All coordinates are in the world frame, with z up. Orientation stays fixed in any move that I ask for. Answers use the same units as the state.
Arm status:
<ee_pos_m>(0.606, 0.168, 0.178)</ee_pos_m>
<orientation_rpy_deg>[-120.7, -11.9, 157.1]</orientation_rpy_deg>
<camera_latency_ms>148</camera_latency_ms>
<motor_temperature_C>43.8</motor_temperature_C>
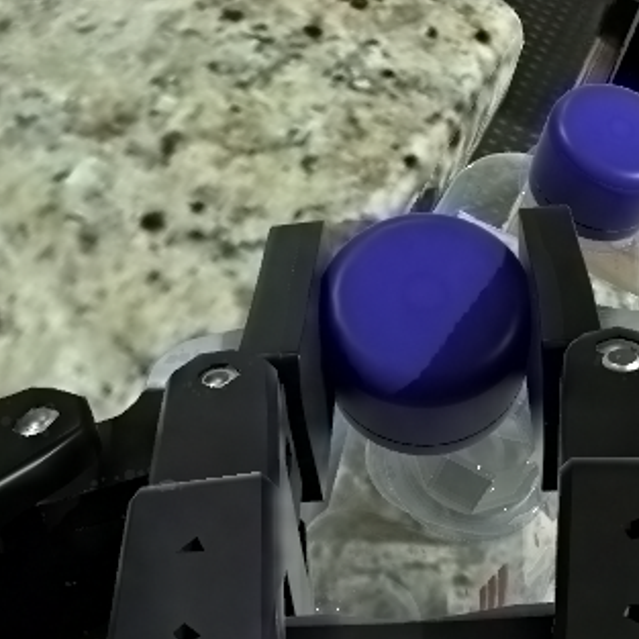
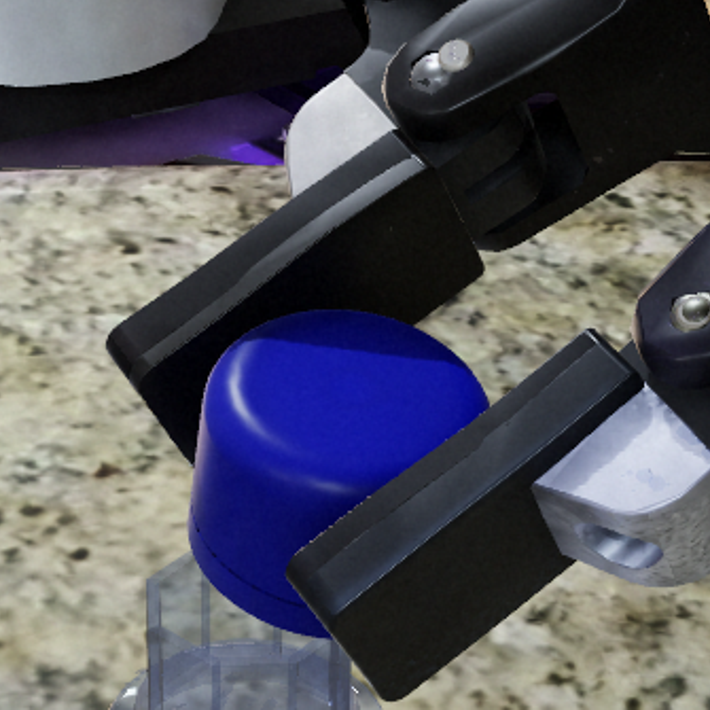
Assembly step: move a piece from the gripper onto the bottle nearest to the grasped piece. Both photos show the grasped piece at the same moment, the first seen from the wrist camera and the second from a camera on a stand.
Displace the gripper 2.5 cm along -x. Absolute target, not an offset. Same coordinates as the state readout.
(0.581, 0.168, 0.178)
